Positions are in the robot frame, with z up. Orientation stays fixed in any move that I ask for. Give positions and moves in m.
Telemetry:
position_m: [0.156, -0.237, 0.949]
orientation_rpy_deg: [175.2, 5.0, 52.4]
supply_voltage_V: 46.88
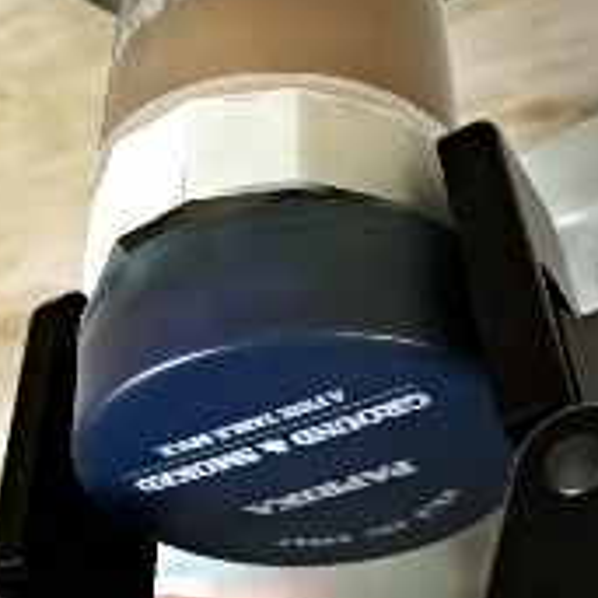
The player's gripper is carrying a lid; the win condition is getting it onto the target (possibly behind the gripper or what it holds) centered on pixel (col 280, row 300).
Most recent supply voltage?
46.88 V
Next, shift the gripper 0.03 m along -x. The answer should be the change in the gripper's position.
[-0.030, 0.000, 0.000]
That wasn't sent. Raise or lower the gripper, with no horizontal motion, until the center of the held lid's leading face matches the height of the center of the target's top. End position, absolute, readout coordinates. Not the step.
[0.156, -0.237, 0.943]
